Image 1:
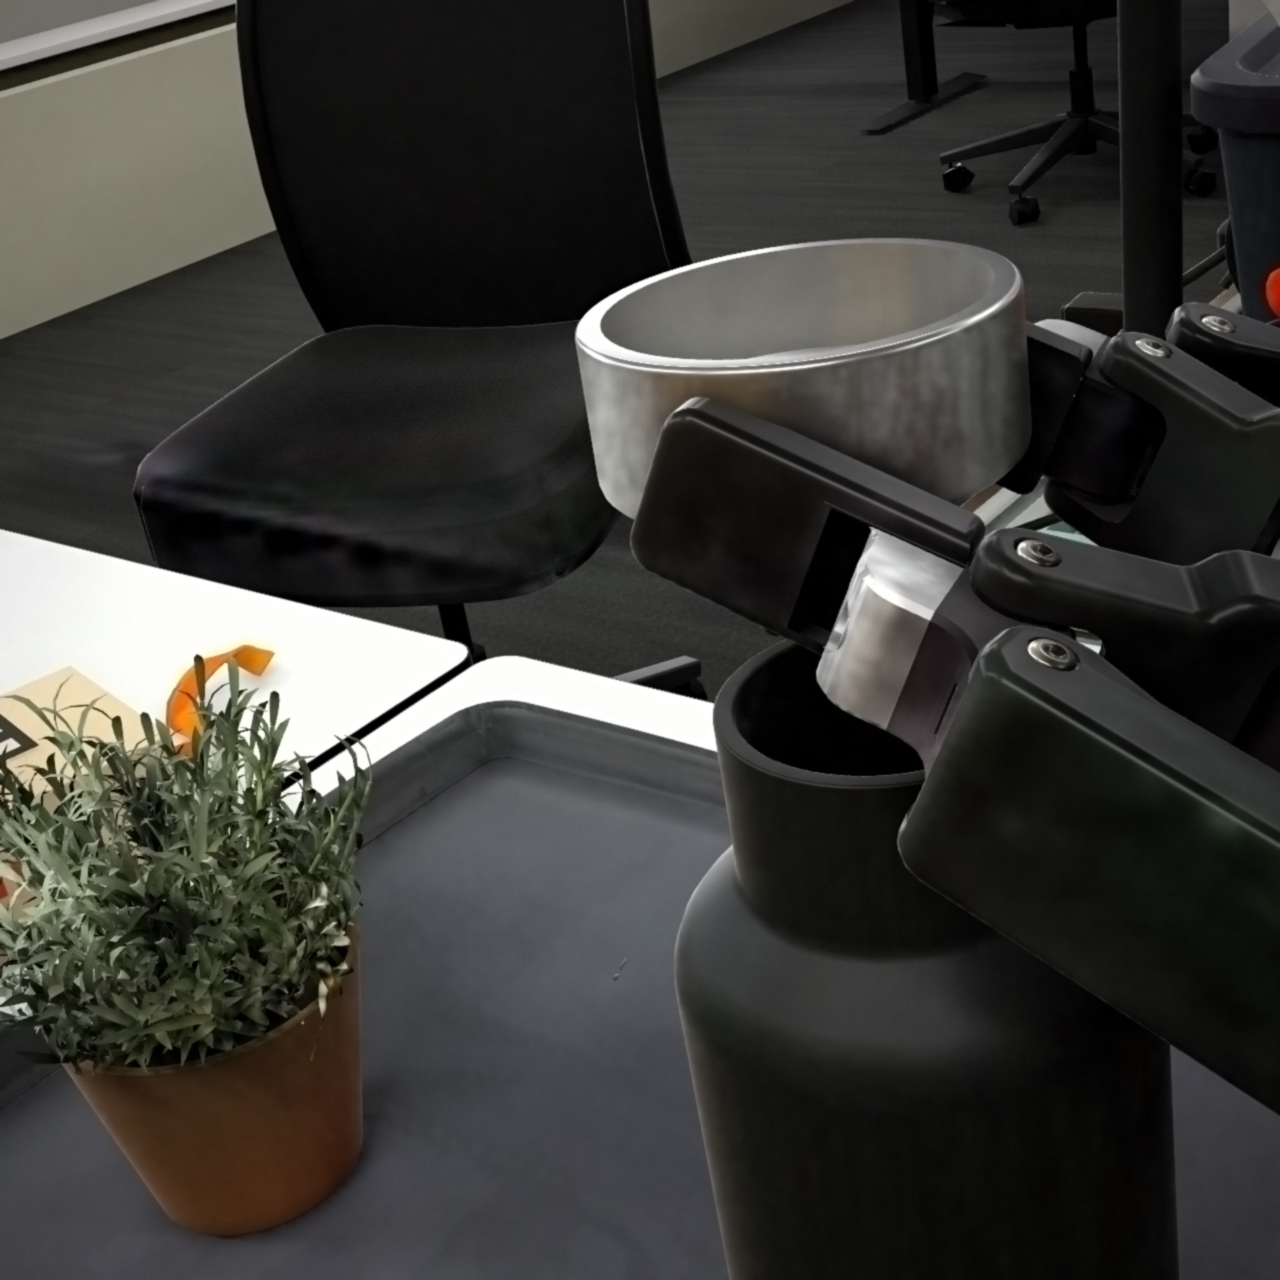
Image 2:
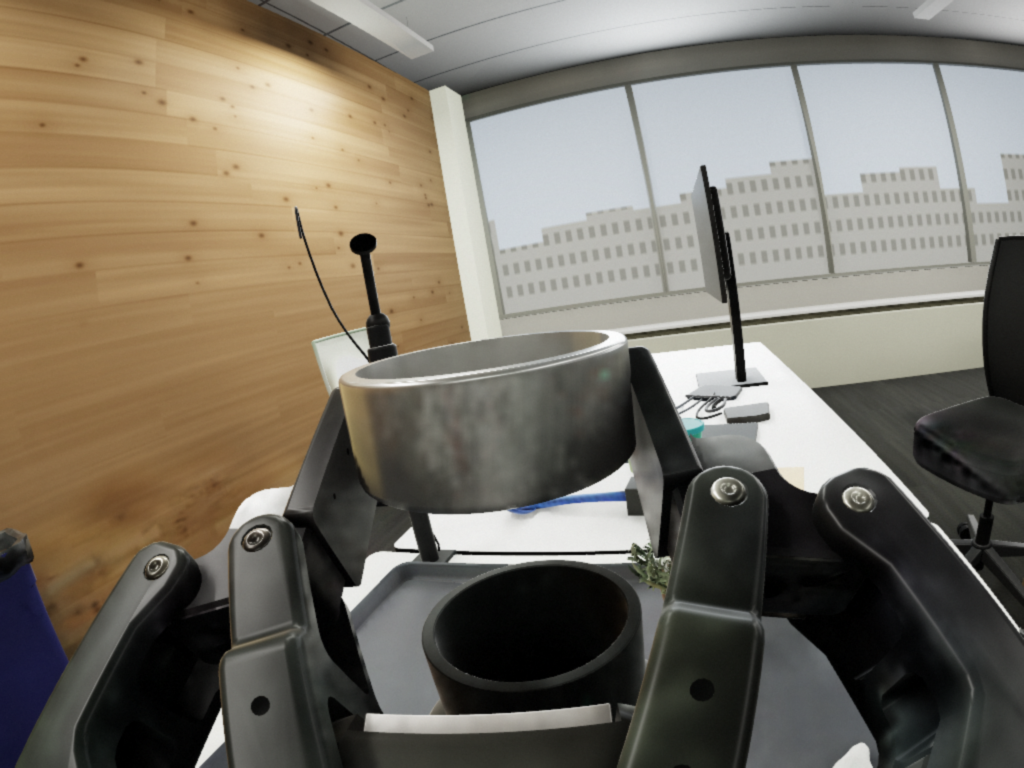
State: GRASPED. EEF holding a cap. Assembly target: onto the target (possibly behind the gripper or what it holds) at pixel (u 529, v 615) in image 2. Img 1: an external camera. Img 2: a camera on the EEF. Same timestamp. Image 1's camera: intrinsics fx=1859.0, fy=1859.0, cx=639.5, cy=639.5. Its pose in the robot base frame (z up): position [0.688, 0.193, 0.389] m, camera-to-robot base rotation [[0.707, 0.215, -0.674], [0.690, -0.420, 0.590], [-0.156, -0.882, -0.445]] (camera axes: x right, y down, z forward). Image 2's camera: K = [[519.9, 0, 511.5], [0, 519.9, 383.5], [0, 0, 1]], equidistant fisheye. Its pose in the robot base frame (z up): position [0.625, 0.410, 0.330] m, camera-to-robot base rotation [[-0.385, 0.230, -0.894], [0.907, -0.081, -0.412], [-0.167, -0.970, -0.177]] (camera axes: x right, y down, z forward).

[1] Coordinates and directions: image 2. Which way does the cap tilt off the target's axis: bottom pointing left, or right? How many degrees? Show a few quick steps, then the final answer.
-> Bottom at (497, 457)
20 mm back along its center line: (483, 361)
If it were straight, that would be at (480, 361)
The difference has a component of 3.1 px right
At about 5.11 px/mm, that's 3.1 / 5.11 = 0.6 mm
Its top leans asin(0.6 / 20) = 2° that way, so its bottom points left
So: 2 degrees left
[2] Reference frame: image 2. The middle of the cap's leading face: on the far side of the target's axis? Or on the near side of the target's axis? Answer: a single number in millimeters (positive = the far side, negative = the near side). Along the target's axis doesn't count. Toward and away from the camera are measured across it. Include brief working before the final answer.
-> Image 2: bottom at (497, 457), target at (529, 615)
Image 1: bottom at (813, 459), target at (885, 693)
Let g be the gap along the axis, d the offset away from image 2's camera, and s the offset to the right in image 2
s ≈ -0.3 mm
In image 2 it looks 32.3 mm out along the axis: 0.81 g + 0.58 d = 32.3
In image 1 it looks -5.9 mm across the axis (right is positive): -0.97 d + 0.22 s = -5.9
Solving: g = 35.6 mm, d = 6.0 mm
So: +6.0
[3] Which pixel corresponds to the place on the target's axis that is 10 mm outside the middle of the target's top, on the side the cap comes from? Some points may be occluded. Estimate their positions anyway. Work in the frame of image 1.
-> (878, 629)
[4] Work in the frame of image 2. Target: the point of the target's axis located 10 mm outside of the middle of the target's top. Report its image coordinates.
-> (522, 577)
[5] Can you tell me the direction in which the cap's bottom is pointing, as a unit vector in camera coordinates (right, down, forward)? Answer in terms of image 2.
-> [0.14, 0.97, 0.18]
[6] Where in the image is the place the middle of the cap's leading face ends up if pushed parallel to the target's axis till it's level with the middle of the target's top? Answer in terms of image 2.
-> (525, 600)
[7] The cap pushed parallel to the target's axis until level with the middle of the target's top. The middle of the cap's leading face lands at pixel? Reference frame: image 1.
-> (842, 694)
